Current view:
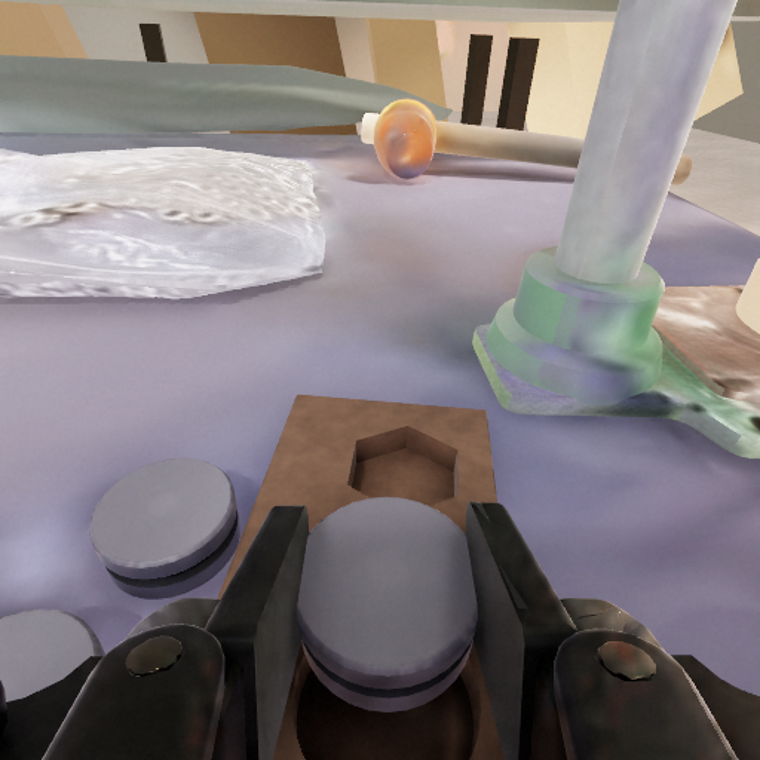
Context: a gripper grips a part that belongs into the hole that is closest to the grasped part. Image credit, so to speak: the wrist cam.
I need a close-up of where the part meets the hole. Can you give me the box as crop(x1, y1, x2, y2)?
crop(230, 320, 670, 760)
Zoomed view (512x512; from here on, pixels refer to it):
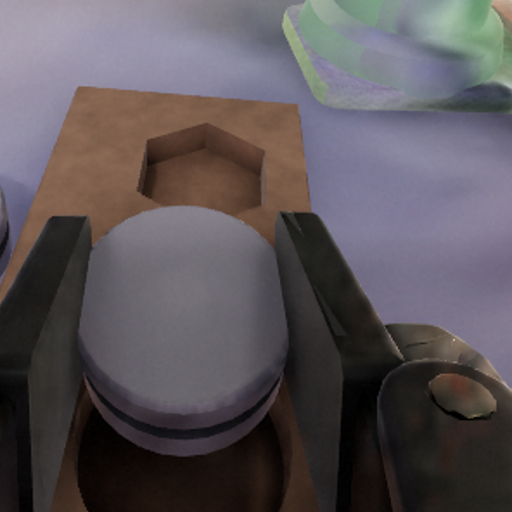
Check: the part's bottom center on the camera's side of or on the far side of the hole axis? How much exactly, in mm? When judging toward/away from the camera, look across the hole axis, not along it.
Far side, 10.4 mm
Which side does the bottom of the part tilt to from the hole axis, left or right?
Right
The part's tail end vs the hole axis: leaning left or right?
Left
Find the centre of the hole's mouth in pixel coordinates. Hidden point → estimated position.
(182, 431)
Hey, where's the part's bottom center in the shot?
(182, 344)
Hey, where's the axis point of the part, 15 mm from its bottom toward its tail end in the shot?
(182, 293)
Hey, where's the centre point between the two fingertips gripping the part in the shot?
(182, 271)
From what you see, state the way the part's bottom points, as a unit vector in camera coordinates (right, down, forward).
[0.01, 0.81, 0.59]
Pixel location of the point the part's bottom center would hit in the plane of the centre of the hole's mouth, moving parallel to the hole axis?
(181, 366)
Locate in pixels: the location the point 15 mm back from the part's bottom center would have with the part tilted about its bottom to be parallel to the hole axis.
(186, 293)
